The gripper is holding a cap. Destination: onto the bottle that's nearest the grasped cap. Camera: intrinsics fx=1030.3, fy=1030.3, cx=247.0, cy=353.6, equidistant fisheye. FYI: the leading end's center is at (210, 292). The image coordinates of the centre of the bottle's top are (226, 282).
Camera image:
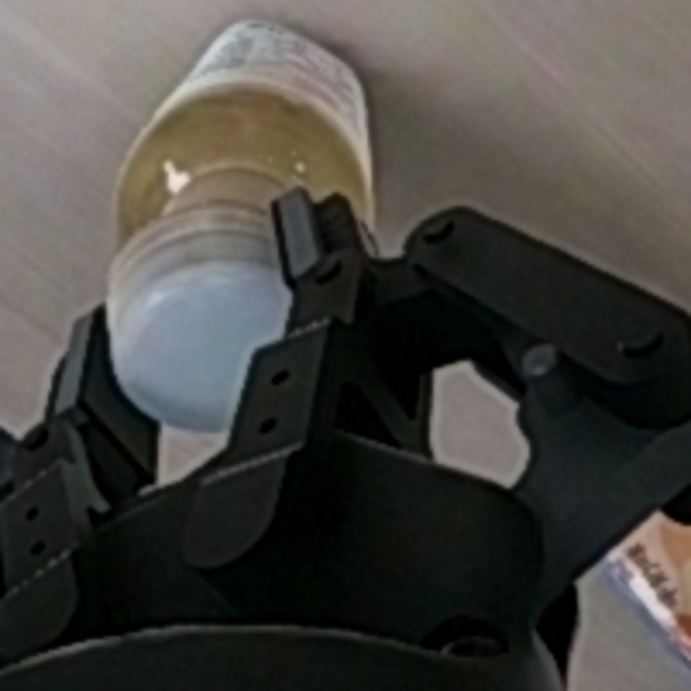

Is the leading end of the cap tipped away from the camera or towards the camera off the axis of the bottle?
towards

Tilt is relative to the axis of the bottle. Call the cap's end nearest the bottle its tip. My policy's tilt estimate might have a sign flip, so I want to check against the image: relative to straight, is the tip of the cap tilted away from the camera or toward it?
The tip is tilted toward the camera.

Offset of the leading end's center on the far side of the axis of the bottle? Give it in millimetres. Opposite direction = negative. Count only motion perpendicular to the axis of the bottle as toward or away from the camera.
0
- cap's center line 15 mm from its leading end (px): (218, 340)
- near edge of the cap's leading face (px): (238, 204)
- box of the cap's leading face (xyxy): [105, 202, 313, 371]
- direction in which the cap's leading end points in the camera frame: [-0.13, -0.64, 0.76]
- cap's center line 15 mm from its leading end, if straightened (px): (201, 322)
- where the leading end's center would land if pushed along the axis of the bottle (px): (213, 279)
